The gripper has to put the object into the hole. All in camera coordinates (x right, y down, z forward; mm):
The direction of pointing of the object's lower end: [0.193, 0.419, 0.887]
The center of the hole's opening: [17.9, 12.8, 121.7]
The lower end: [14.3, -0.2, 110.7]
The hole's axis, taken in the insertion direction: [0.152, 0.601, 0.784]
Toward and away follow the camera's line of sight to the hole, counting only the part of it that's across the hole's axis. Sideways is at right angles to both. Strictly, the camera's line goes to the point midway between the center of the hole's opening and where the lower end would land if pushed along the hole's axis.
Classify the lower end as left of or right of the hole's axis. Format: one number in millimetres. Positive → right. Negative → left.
-1.1

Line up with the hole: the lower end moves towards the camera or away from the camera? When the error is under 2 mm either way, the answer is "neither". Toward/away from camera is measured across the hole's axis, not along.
Towards

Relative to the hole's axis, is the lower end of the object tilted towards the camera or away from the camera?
Away

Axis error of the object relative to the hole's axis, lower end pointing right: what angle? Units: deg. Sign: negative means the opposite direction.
2
